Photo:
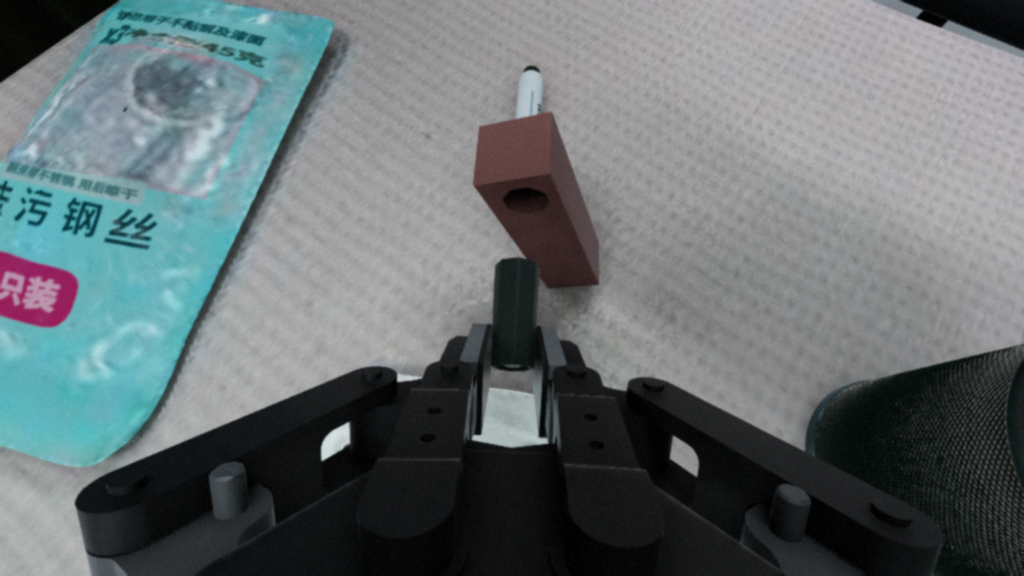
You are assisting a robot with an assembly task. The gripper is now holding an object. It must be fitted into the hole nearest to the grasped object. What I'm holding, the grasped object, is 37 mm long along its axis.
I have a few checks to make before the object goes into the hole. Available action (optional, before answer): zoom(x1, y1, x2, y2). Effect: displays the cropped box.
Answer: zoom(430, 170, 690, 430)
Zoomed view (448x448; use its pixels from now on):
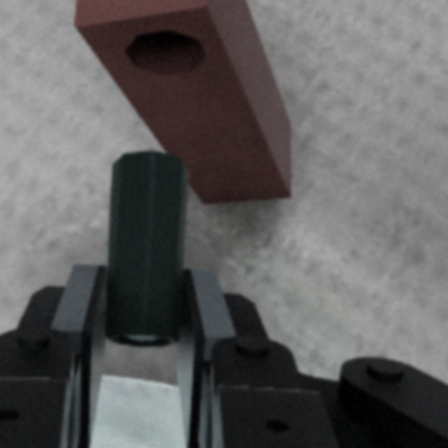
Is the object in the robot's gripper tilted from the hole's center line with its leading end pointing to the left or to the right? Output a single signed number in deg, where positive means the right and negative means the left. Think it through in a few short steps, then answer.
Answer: Leading end at (150, 166)
30 mm back along its center line: (143, 307)
If it were straight, that would be at (141, 306)
The difference has a component of 2.1 px to the right
At about 5.15 px/mm, that's 2.1 / 5.15 = 0.4 mm
Its back end leans asin(0.4 / 30) = 1° that way, so its leading end points to the left
Final answer: -1
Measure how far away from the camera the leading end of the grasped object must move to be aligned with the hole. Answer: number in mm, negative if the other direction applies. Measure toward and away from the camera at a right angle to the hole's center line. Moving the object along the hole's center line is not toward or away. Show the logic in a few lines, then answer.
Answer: Leading end at (150, 166), hole at (165, 53)
Gap along the axis ≈ 23.3 mm
Pushed straight in, it lands at (156, 69)
Its miss has a component of 16.3 px further from the camera
Scale that way ≈ 2.5 px/mm
Offset = 16.3 / 2.5 = 6.5 mm
Final answer: -6.5
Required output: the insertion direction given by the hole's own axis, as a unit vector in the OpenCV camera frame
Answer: [0.06, -0.93, 0.37]
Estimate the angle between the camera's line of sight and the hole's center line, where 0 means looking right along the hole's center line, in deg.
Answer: 57°
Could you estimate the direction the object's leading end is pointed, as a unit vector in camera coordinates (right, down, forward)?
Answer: [0.05, -0.93, 0.37]
